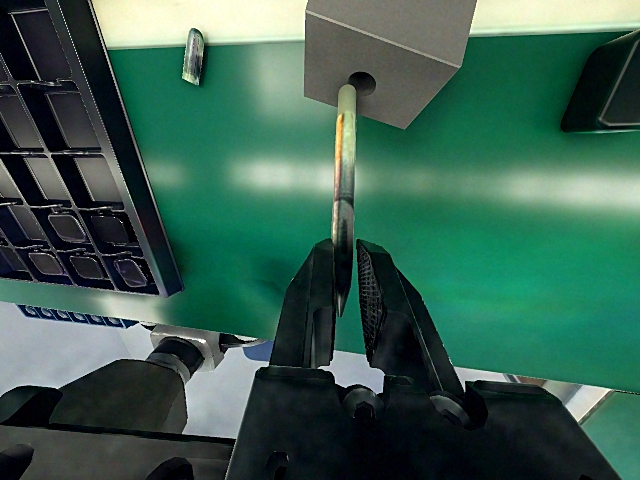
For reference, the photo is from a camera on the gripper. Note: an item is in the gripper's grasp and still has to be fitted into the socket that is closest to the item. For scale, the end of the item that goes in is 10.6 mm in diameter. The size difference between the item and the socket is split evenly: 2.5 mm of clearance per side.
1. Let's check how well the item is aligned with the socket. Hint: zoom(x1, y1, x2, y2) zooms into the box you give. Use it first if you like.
zoom(290, 40, 420, 170)
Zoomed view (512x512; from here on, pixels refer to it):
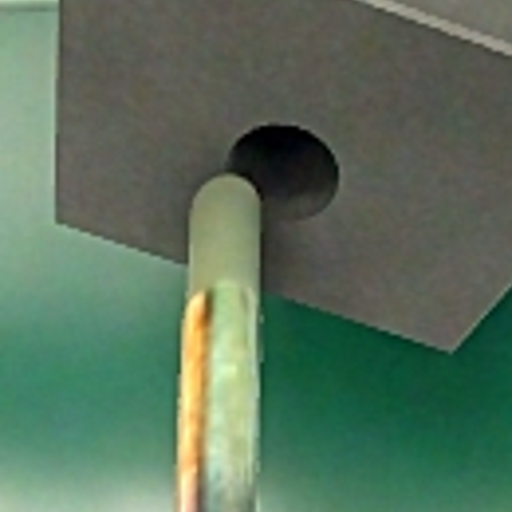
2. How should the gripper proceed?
Tilt the item's back end 11.5° left and 6.4° away from the camera, pivoting on its leading end. Move the item 6.5 mm right and 3.9 mm toward the camera. Then guide it straight in.
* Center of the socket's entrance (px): (281, 176)
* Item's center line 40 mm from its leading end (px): (216, 465)
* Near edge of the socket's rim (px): (296, 126)
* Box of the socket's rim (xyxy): [226, 124, 339, 221]
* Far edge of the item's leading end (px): (220, 230)
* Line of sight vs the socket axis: 48.8°
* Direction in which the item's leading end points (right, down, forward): [0.05, -0.99, 0.15]
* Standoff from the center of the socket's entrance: 2.4 mm
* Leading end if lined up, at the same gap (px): (277, 192)
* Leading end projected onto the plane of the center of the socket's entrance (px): (230, 185)
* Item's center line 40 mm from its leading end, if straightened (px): (154, 470)
